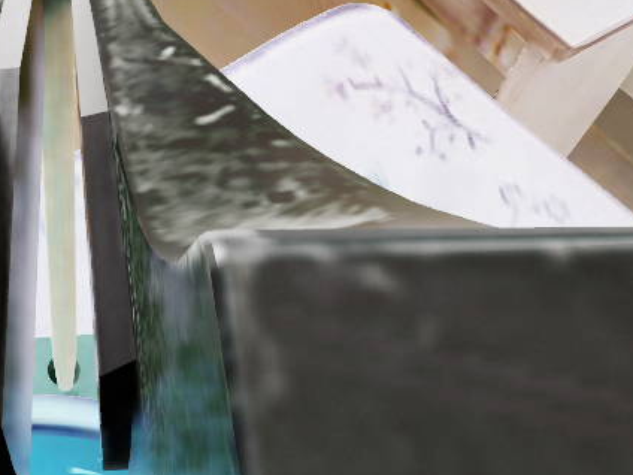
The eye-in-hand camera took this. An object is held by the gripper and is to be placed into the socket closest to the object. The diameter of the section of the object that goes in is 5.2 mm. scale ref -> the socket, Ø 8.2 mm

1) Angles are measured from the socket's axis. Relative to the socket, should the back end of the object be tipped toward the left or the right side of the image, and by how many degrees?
Toward the right side, 5 degrees
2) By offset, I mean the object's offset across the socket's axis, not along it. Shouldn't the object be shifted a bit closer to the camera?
No
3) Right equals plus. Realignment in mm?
-1.1 mm
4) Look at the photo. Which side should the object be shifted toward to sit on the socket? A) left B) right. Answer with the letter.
A
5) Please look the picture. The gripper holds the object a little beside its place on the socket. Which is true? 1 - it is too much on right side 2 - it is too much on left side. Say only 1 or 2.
1
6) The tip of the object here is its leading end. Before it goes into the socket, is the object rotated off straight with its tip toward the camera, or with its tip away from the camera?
It's rotated with its tip away from the camera.
